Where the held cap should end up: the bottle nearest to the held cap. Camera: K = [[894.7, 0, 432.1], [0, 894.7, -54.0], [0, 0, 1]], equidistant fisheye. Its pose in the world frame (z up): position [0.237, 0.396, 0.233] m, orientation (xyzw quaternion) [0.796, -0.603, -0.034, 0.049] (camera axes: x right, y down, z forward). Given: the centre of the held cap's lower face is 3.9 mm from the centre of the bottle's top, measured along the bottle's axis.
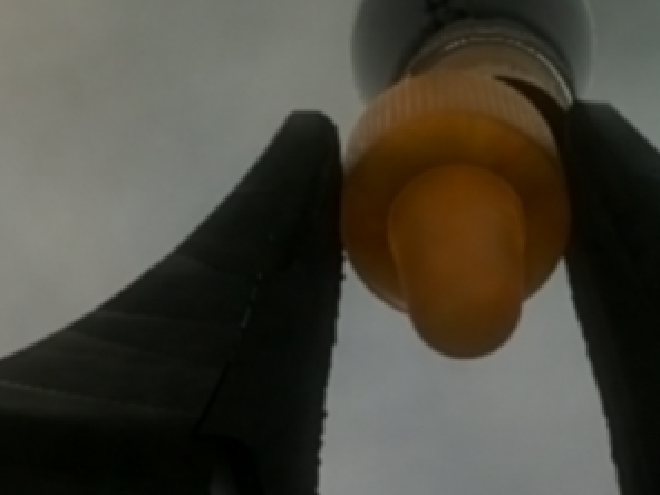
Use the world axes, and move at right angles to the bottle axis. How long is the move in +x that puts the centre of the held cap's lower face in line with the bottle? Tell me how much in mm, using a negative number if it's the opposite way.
3
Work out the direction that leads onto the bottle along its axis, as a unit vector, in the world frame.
[0.00, 0.00, -1.00]
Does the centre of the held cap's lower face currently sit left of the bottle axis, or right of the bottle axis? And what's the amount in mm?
left, 7 mm
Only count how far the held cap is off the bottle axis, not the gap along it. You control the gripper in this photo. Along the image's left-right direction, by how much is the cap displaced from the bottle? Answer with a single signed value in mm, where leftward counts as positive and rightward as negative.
+7 mm
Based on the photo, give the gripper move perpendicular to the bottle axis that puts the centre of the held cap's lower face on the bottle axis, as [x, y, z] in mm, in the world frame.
[2.9, -6.2, 0.0]
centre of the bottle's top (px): [494, 156]
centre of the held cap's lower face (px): [450, 172]
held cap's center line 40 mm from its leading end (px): [465, 301]
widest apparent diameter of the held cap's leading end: 215 px
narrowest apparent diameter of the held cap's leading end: 198 px
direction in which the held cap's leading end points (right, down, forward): [-0.02, -0.10, 1.00]
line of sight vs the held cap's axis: 20°
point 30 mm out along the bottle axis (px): [512, 242]
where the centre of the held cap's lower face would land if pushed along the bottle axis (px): [449, 163]
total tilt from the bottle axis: 2°
